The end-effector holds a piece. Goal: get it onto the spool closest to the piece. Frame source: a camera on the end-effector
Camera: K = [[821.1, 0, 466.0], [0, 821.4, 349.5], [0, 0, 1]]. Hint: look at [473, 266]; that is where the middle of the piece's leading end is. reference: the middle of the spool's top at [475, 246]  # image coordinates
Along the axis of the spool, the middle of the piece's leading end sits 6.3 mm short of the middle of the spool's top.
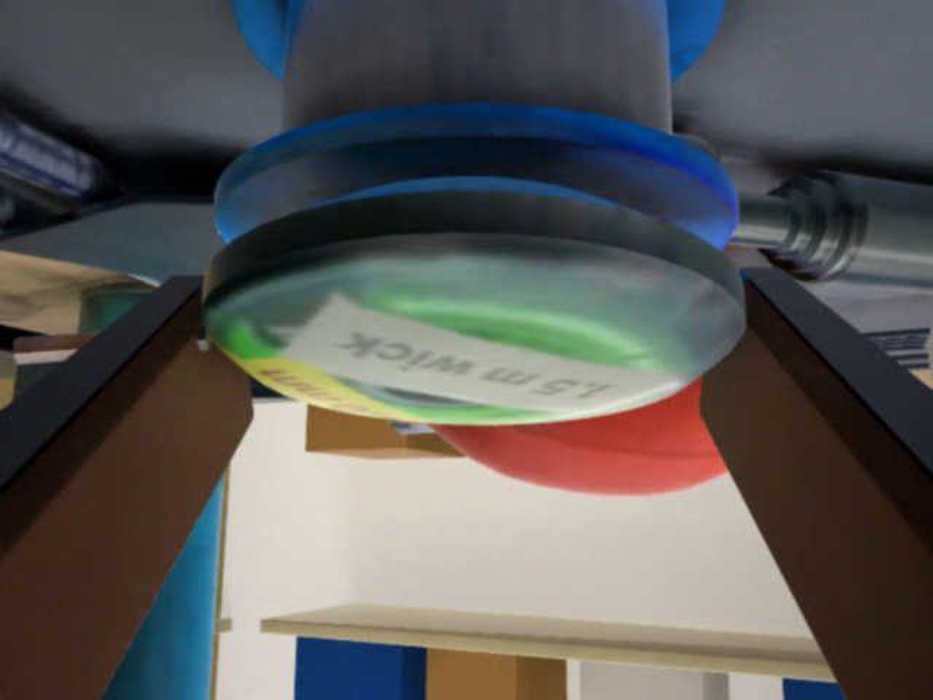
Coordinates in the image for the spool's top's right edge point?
[729, 248]

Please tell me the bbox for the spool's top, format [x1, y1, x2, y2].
[213, 133, 740, 307]

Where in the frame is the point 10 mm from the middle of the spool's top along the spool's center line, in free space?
[474, 333]

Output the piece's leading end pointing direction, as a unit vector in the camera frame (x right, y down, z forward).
[0.02, -0.95, 0.30]

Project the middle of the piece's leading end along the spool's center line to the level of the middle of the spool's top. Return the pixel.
[473, 203]

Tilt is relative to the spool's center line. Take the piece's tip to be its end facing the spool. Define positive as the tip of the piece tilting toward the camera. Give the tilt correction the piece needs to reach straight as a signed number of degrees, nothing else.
6

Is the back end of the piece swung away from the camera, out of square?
No

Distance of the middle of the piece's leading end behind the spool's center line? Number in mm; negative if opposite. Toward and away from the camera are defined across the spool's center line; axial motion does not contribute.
-13.3

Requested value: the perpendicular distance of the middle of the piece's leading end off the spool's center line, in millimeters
13.3 mm
